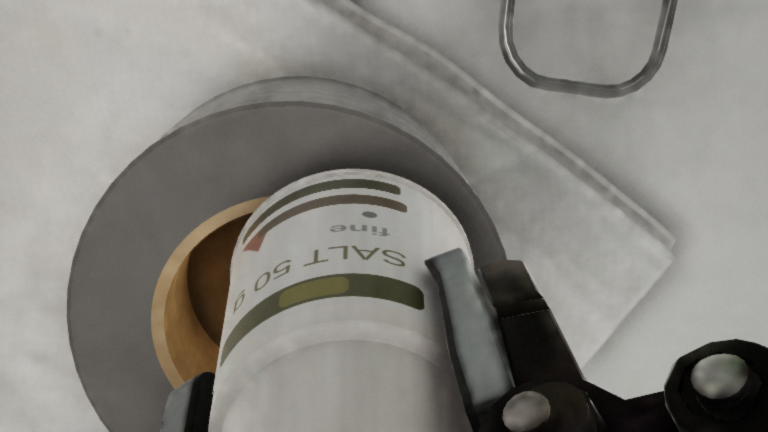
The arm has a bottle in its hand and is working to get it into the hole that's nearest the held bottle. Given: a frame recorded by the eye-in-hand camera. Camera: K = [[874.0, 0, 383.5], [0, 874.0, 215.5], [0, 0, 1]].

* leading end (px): (352, 274)
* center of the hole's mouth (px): (293, 324)
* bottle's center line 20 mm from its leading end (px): (353, 328)
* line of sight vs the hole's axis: 22°
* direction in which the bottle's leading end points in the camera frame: [-0.04, -0.40, 0.92]
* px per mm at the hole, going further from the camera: 4.7
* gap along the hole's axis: 4.7 mm
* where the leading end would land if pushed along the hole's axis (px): (352, 267)
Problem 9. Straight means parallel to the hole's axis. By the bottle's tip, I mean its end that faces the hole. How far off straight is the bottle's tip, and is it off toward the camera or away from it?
9°, toward the camera
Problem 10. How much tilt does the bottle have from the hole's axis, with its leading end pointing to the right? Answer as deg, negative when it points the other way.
0
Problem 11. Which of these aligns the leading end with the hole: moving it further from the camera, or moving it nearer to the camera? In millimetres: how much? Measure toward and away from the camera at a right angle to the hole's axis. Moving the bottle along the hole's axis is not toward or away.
further, 12.5 mm
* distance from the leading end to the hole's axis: 16.8 mm
